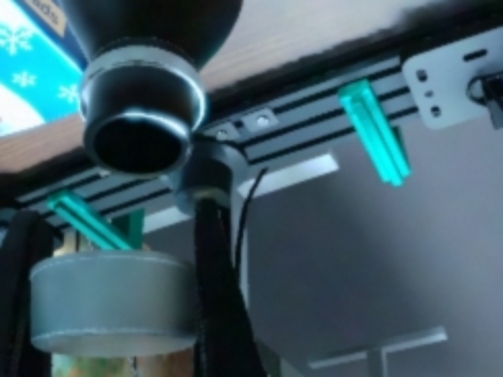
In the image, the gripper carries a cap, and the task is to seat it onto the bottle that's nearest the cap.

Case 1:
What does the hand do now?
Swing the cap's tail end 6 degrees left and 13 degrees toward the camera, pivoting on its leading end. Shift the cap 2.6 mm right and 6.7 mm away from the camera. Then guide it straight on.
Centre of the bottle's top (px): (137, 147)
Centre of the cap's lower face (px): (113, 273)
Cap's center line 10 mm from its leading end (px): (113, 326)
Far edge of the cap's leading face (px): (110, 292)
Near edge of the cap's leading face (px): (116, 248)
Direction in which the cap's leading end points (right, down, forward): [-0.02, -0.95, 0.31]
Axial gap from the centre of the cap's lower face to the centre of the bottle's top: 36.1 mm
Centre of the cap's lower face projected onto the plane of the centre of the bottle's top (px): (127, 126)
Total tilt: 15 degrees
